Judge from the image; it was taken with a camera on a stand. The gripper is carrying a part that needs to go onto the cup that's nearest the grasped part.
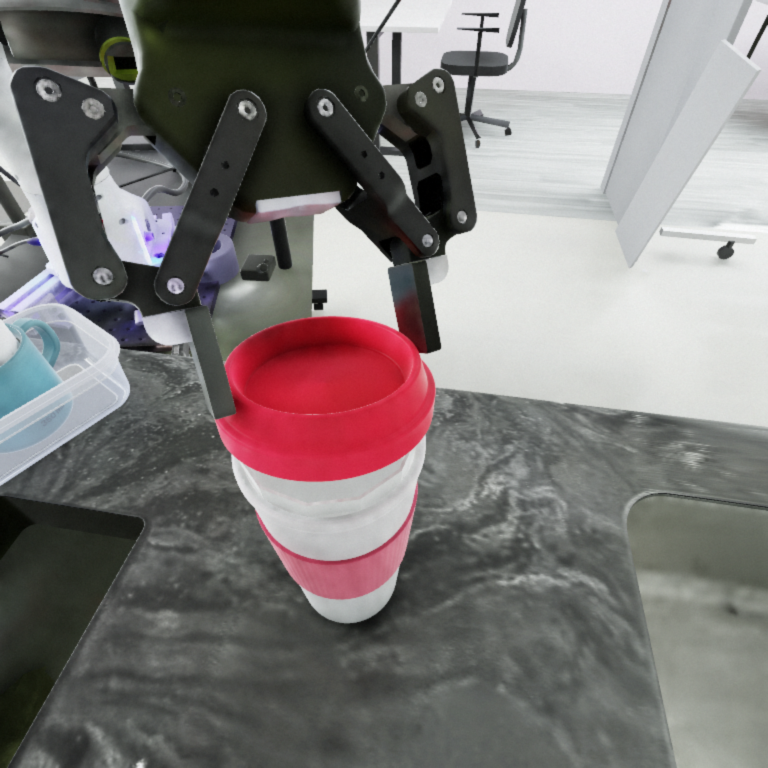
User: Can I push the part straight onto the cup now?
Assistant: No. Swing the part's upper end 3° to the left and 11° nearer to the camera, pivoting on its leading end. Then push it straight on.

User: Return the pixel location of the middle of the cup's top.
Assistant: [327, 424]

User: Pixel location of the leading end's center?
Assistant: [327, 404]

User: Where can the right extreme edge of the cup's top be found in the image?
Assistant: [414, 411]

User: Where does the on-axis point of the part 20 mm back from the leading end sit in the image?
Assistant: [324, 364]

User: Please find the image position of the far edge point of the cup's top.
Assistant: [319, 364]

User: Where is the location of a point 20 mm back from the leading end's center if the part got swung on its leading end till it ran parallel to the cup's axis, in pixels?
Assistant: [322, 370]

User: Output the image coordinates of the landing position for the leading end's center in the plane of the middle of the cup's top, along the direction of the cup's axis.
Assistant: [330, 425]

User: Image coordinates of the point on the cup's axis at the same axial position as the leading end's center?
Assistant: [324, 403]

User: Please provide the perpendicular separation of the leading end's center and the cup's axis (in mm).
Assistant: 1.4 mm
